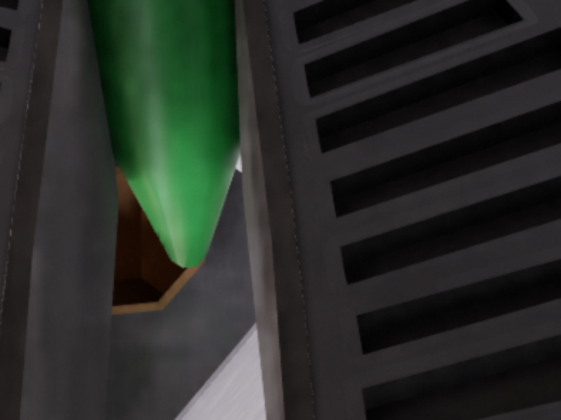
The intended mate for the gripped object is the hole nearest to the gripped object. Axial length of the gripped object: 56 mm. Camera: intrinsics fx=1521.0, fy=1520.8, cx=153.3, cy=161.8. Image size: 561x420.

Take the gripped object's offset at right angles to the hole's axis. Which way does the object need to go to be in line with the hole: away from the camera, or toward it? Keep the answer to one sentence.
It needs to go away from the camera.
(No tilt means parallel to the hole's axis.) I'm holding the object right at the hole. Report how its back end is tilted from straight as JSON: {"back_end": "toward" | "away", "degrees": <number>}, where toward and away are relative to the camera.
{"back_end": "away", "degrees": 6}
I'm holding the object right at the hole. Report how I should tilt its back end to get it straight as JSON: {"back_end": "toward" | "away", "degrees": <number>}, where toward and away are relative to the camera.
{"back_end": "toward", "degrees": 6}
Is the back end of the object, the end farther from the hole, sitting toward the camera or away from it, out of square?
Away from it
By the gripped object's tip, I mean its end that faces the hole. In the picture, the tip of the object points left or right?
right
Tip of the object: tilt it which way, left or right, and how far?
4° to the left
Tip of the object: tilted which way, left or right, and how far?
4° to the right
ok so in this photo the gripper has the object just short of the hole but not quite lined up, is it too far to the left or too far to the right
too far to the right
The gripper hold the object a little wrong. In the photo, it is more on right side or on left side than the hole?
Right side
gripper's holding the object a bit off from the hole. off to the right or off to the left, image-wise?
to the right
